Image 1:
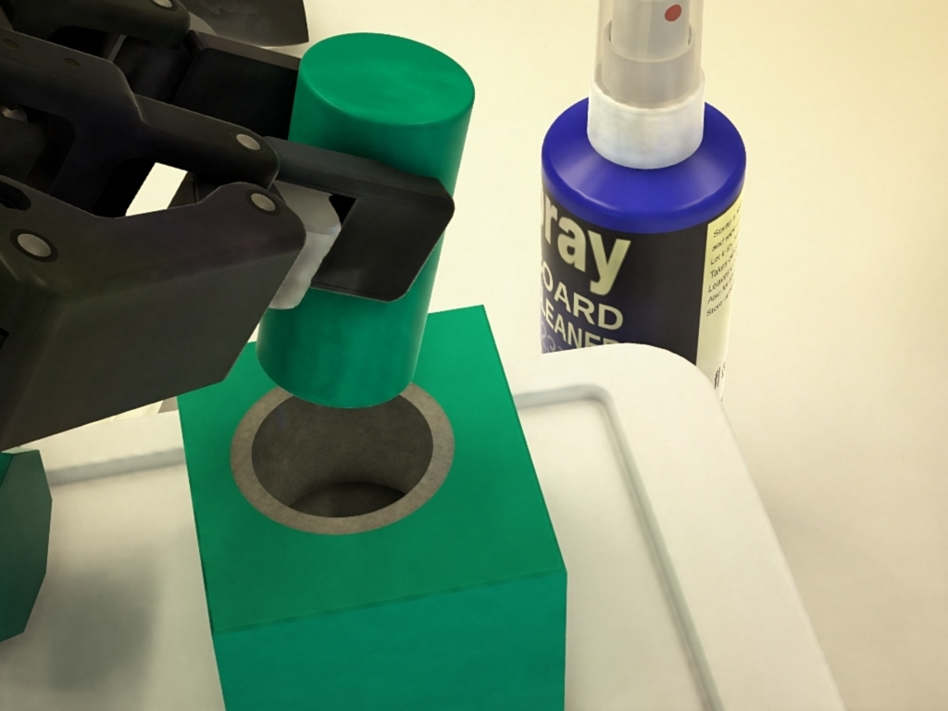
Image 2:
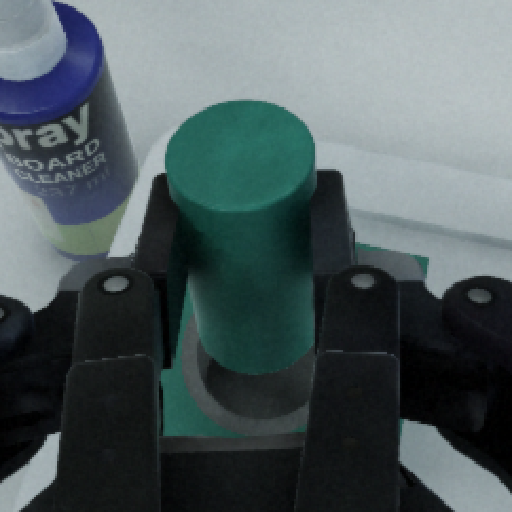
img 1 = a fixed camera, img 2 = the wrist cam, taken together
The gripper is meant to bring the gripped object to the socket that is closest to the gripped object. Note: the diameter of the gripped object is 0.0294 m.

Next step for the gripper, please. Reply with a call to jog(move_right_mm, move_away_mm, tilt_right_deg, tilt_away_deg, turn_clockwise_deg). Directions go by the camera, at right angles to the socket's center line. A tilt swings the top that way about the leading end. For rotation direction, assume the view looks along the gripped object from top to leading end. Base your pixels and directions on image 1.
jog(-0.4, -0.5, -13, -6, 0)
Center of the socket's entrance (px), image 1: [342, 447]
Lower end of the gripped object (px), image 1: [335, 358]
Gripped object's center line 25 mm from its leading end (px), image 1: [356, 247]
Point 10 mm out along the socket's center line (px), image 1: [338, 412]
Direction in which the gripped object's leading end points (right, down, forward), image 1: [-0.19, 0.78, 0.60]
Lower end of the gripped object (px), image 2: [259, 319]
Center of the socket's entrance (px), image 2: [263, 350]
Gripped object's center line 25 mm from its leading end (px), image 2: [252, 257]
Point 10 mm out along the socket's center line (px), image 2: [262, 338]
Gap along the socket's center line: 23.8 mm
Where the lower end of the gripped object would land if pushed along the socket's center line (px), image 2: [262, 348]
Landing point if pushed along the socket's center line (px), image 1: [344, 445]
